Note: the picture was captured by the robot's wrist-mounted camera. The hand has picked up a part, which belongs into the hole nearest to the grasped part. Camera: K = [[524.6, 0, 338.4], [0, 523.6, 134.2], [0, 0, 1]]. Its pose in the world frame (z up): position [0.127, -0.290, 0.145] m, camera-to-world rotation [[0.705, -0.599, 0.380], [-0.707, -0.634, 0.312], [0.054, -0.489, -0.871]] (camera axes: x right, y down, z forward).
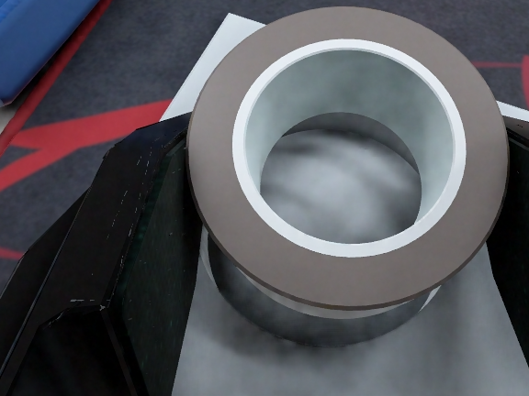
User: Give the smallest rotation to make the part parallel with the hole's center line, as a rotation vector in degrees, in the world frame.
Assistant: [-5, 5, 0]
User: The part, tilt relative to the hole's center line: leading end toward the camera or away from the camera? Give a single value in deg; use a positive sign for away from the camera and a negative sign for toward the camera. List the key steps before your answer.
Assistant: If it were straight, the part would be seen about 24° from end-on
It's seen about 17° from end-on
Its top leans 24 - 17 = 7° toward the camera, so its leading end points away from the camera
Answer: 7
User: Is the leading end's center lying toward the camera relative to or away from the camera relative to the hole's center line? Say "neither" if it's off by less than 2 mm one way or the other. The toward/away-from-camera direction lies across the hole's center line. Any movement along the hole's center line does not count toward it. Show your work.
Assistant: Leading end at (341, 185), hole at (328, 206)
Gap along the axis ≈ 8.4 mm
Pushed straight in, it lands at (339, 201)
Its miss has a component of 6.2 px away from the camera
Scale that way ≈ 4.49 px/mm
Offset = 6.2 / 4.49 = 1.4 mm
Answer: neither
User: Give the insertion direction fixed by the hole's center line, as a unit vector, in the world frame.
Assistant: [0.00, 0.00, -1.00]
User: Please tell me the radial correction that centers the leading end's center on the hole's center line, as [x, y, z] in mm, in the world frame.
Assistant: [-2.3, 0.7, 0.0]
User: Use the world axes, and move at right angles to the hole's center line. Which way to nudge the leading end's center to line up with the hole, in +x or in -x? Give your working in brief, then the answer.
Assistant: Move right ≈ -2.0 mm, along [0.62, -0.78, 0.00]
Move away from the camera ≈ -1.4 mm, along [0.78, 0.62, 0.00]
x: -2.0 × 0.62 + -1.4 × 0.78 = -2.3 mm
Answer: -x
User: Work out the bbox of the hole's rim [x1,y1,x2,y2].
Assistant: [196, 97, 458, 346]
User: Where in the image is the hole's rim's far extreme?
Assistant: (342, 98)
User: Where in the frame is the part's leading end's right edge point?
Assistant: (466, 201)
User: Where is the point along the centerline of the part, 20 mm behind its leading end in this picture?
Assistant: (348, 150)
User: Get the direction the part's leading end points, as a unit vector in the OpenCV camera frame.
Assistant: [-0.05, 0.37, 0.93]
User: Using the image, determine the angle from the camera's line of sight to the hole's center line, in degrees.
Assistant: 22°
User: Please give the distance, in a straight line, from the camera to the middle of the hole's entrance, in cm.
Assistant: 11.0 cm
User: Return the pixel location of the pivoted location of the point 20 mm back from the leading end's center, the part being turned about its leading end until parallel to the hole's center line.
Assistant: (348, 135)
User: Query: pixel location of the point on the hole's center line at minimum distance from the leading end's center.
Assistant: (330, 190)
